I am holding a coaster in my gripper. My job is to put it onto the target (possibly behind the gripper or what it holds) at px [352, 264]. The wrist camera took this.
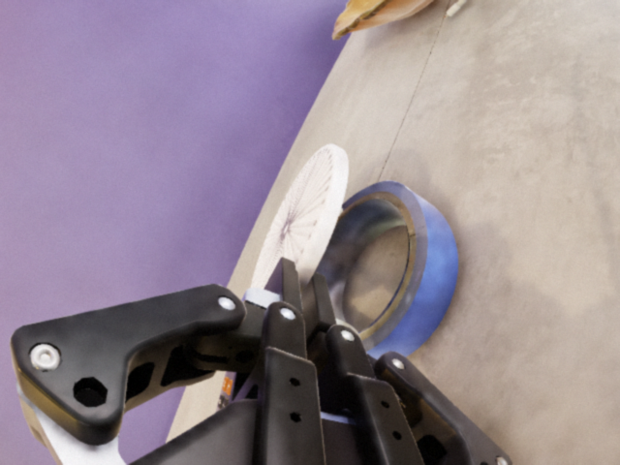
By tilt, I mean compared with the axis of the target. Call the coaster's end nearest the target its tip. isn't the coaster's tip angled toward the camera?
yes

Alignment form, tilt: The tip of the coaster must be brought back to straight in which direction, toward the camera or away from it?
The tip must be brought back 10° away from the camera.

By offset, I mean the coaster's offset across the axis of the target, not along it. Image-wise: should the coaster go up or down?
Down

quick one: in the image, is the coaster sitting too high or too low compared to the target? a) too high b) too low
a

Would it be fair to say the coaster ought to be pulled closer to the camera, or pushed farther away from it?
pulled

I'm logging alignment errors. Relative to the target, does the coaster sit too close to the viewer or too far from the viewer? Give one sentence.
It sits too far from the viewer.

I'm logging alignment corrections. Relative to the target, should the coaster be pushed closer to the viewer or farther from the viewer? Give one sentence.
It should be pushed closer to the viewer.
